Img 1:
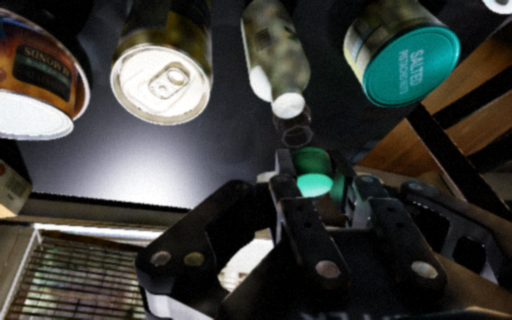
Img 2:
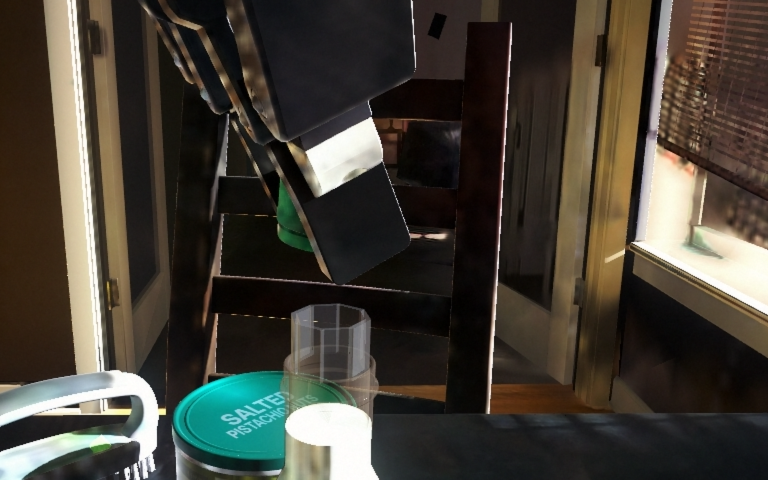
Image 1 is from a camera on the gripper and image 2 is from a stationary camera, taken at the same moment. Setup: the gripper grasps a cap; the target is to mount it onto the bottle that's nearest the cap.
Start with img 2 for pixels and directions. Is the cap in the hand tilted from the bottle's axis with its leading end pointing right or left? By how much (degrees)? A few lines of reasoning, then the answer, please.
Leading end at (327, 237)
10 mm back along its center line: (330, 199)
If it were straight, that would be at (328, 198)
The difference has a component of 2.6 px right
At about 4.04 px/mm, that's 2.6 / 4.04 = 0.6 mm
Its back end leans asin(0.6 / 10) = 3° that way, so its leading end points left
So: Left, 3°

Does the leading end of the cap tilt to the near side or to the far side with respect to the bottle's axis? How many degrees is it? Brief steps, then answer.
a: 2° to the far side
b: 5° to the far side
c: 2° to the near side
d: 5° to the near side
Leading end at (327, 237)
10 mm back along its center line: (330, 199)
If it were straight, that would be at (328, 198)
The difference has a component of 0.6 px to the near side
At about 0.68 px/mm, that's 0.6 / 0.68 = 0.9 mm
Its back end leans asin(0.9 / 10) = 5° that way, so its leading end points to the far side
So: b
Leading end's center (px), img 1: (307, 160)
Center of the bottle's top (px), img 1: (297, 136)
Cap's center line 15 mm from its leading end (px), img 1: (310, 182)
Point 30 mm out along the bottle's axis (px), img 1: (307, 174)
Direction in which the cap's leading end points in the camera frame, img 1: [0.00, -0.78, 0.62]
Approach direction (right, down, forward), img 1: [-0.11, -0.76, 0.63]
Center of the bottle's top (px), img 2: (331, 316)
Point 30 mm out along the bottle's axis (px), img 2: (332, 201)
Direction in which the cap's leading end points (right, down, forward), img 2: [-0.10, 0.94, 0.31]
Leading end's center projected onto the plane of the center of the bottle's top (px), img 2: (326, 314)
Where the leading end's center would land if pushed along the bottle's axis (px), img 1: (300, 136)

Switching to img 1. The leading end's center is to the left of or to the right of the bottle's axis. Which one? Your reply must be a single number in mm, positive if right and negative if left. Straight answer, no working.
+2.1

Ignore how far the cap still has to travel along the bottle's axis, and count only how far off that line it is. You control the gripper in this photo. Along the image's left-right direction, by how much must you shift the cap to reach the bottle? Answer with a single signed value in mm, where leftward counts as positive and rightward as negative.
+2.1 mm
